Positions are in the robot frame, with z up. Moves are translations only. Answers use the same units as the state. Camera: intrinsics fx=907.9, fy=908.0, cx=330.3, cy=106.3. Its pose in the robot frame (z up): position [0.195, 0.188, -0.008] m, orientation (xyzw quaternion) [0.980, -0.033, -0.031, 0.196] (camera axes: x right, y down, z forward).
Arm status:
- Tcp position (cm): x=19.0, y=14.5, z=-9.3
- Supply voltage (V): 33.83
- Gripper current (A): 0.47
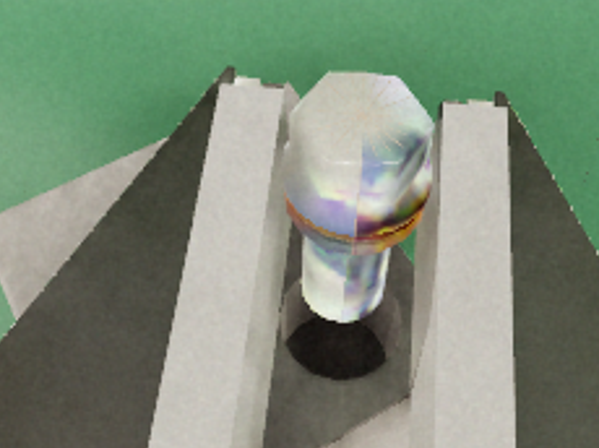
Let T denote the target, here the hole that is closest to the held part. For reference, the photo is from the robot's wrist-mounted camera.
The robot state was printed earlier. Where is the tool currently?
x=19.0, y=14.5, z=-9.3
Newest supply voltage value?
33.83 V
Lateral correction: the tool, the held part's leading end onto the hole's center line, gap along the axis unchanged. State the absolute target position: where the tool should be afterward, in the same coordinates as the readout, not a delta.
x=19.0, y=14.5, z=-9.3
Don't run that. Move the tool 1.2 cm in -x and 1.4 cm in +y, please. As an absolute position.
x=17.8, y=15.9, z=-9.3
